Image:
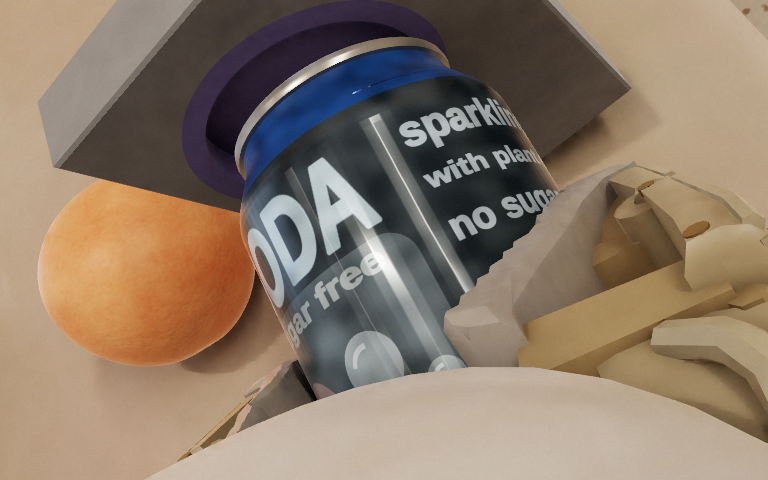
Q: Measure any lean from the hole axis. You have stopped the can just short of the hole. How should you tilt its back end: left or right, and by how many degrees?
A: Left, 2°

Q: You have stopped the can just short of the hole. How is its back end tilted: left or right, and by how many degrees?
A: Right, 2°

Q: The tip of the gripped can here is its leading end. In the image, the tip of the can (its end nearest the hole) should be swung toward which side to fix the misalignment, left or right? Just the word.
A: right

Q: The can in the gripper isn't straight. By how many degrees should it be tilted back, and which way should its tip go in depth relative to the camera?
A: 9°, tip away from the camera

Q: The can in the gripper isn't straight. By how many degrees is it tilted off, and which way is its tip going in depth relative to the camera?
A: 9°, tip toward the camera

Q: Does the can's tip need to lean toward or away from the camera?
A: It needs to lean away from the camera.

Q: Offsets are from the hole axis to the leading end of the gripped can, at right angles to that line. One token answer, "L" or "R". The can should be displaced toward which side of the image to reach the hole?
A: L

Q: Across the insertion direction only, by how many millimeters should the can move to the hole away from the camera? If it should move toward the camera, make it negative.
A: +11.1 mm

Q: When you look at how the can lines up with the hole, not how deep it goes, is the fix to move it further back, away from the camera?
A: Yes
